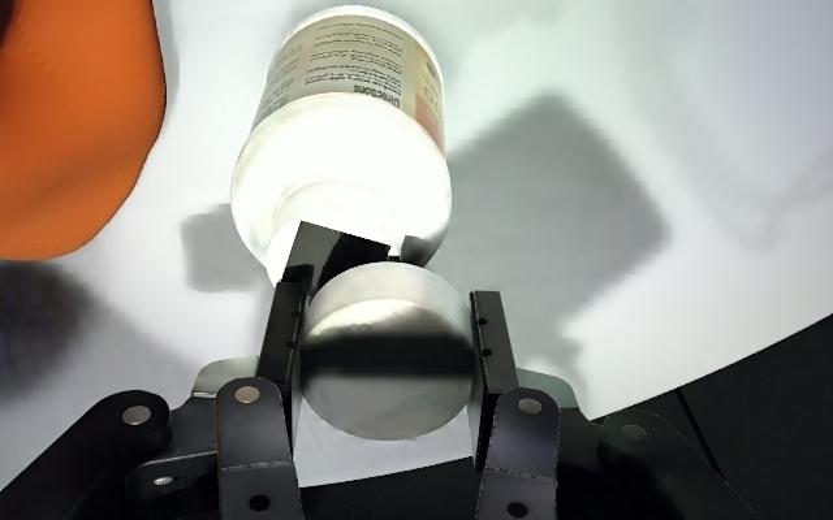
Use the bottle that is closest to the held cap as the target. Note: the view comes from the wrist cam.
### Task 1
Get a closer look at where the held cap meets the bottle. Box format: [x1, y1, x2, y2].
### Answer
[180, 70, 630, 520]
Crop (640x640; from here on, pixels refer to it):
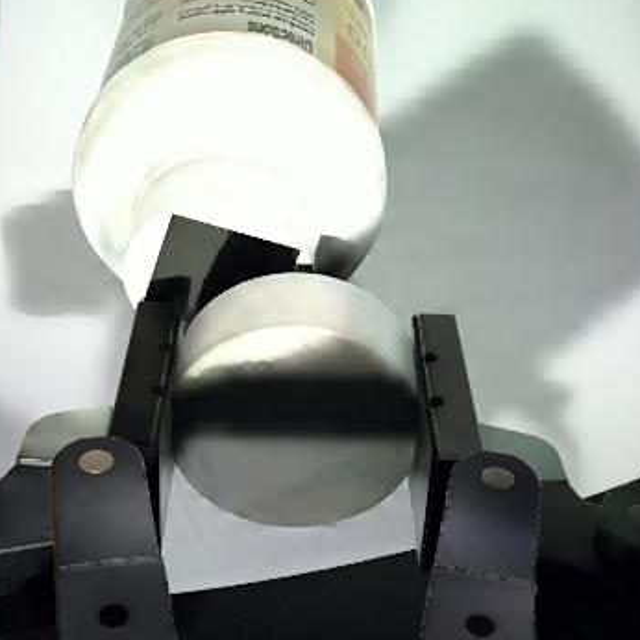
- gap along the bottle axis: 7.0 mm

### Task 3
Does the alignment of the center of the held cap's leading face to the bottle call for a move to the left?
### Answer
yes

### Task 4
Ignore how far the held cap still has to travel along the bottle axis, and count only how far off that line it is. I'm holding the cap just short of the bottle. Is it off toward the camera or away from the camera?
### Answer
It's off away from the camera.

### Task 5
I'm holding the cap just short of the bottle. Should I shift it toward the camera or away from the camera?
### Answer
I should shift it toward the camera.
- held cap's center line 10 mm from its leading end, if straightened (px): (295, 418)
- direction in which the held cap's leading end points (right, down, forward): [-0.01, -0.52, 0.86]
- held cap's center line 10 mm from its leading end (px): (295, 413)
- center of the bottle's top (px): (219, 280)

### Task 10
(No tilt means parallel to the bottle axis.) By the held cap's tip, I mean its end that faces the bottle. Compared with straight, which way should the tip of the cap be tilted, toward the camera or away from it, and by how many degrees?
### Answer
Toward the camera, 7°

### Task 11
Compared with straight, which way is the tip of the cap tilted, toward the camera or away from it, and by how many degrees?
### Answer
Away from the camera, 7°
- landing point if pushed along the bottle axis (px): (298, 346)
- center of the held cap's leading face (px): (297, 374)
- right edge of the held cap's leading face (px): (415, 384)
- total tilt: 7°
